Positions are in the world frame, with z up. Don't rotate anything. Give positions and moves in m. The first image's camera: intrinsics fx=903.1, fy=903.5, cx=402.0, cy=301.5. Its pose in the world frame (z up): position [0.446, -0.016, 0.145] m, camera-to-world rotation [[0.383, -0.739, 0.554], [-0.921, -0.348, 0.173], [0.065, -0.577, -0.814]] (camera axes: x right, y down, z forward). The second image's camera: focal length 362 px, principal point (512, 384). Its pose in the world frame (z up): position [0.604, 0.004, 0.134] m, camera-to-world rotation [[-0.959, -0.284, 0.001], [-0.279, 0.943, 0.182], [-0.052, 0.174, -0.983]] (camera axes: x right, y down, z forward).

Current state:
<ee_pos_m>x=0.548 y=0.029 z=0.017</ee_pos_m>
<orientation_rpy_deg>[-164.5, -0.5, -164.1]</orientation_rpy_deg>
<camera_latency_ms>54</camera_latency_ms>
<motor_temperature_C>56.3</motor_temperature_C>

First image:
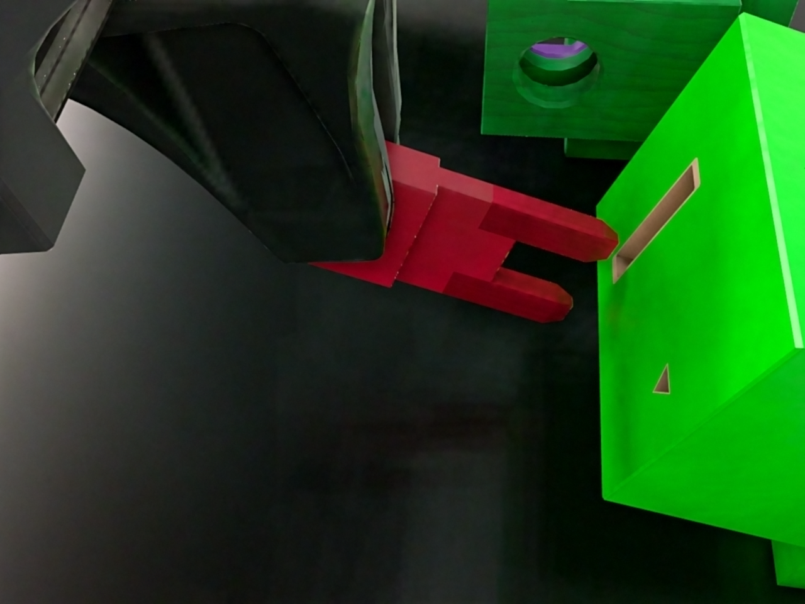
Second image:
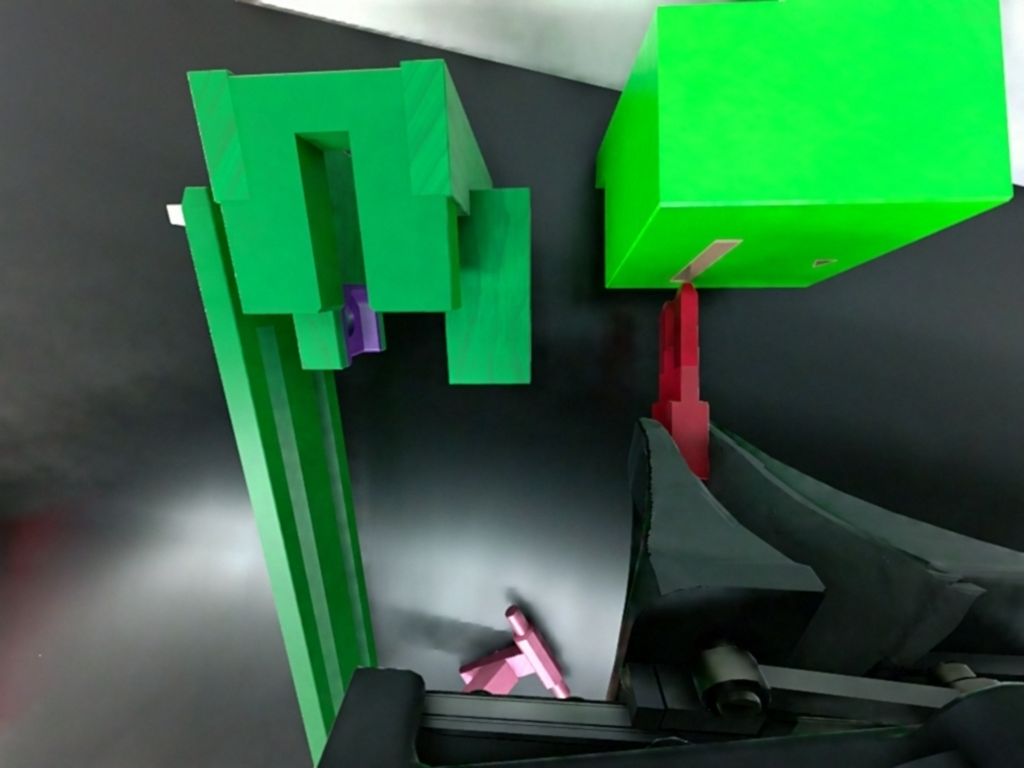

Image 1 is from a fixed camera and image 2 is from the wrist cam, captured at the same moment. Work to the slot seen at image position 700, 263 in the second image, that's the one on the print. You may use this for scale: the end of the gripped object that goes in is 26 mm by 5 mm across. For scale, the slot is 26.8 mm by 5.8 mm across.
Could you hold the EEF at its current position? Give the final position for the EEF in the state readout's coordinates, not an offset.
x=0.548 y=0.029 z=0.017
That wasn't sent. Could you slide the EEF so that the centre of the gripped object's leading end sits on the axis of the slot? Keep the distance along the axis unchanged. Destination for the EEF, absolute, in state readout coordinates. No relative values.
x=0.550 y=0.025 z=0.035
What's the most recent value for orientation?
[-164.5, -0.5, -164.1]
